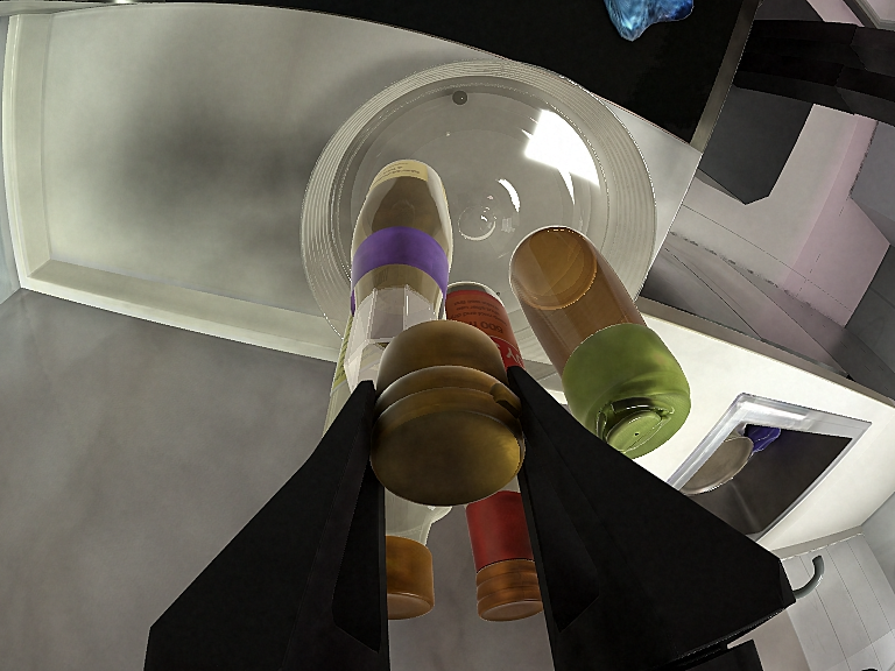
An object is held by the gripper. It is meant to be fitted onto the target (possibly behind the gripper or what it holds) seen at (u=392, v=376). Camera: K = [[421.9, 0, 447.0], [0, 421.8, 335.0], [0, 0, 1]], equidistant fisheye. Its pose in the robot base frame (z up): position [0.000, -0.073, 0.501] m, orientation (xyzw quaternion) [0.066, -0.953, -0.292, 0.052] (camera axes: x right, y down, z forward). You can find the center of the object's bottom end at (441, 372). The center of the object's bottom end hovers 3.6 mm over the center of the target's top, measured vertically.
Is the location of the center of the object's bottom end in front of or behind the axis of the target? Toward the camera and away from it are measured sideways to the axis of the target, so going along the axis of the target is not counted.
in front
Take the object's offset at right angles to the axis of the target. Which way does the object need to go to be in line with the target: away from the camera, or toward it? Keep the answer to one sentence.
It needs to go away from the camera.
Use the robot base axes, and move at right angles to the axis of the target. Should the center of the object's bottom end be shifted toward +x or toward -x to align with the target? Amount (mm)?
13.0 mm +x
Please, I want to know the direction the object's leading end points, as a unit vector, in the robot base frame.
[-0.01, 0.04, -1.00]
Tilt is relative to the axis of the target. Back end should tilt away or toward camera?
away
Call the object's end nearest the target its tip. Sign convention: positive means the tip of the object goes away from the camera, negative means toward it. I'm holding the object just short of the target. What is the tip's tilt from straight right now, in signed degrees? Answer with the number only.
2.6
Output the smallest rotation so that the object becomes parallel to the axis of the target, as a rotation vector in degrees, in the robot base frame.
[-3, 0, 0]
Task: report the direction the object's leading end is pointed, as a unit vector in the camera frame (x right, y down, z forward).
[-0.06, -0.53, 0.85]
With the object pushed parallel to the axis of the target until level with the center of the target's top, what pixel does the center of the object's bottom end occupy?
(440, 364)
